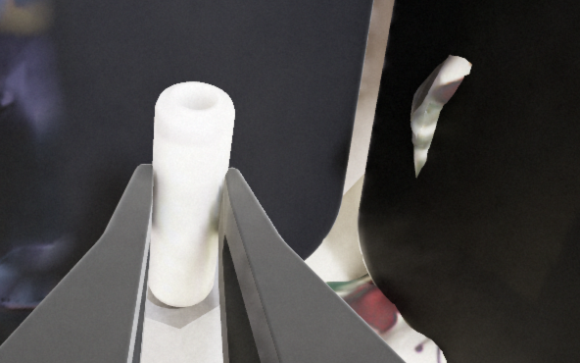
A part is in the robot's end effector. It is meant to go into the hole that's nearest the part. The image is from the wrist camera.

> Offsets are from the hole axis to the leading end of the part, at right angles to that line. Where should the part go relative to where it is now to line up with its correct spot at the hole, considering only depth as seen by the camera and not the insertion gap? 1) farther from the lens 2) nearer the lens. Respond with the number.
1
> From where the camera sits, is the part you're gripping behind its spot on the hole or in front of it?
In front
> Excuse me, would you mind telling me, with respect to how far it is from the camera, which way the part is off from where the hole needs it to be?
Too near the camera
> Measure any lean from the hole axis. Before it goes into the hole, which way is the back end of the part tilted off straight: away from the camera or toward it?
The back end is tilted 2° toward the camera.
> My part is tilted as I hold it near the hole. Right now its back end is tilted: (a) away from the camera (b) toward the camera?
b
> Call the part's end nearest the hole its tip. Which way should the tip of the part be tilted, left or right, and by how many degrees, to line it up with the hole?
Right, 10 degrees
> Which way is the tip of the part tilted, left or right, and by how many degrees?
Left, 10 degrees
